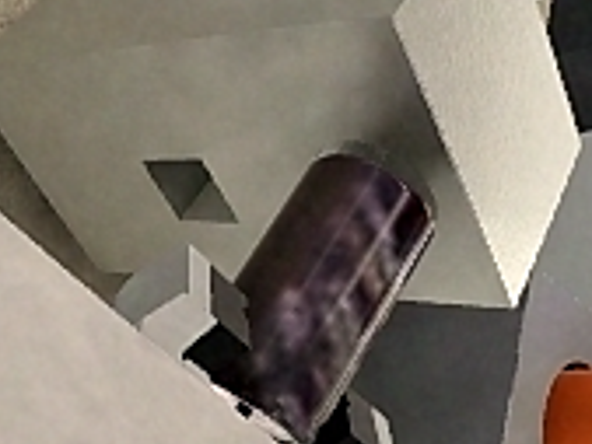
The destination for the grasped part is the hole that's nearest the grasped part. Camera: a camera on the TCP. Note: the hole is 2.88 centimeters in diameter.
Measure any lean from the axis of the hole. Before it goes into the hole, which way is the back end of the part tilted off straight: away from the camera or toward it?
The back end is tilted 12° away from the camera.
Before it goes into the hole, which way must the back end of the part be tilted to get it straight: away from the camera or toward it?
The back end must be tilted 12° toward the camera.
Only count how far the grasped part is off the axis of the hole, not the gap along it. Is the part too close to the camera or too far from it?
Too close
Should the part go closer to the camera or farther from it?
Farther
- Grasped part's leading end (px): (374, 196)
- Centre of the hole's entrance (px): (372, 194)
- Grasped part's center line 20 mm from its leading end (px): (323, 279)
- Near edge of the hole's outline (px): (395, 154)
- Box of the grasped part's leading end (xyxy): [313, 150, 436, 239]
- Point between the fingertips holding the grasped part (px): (256, 348)
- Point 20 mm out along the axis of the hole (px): (330, 263)
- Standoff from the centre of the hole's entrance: 0.0076 m
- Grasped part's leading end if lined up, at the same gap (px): (356, 219)
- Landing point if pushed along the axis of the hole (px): (389, 170)
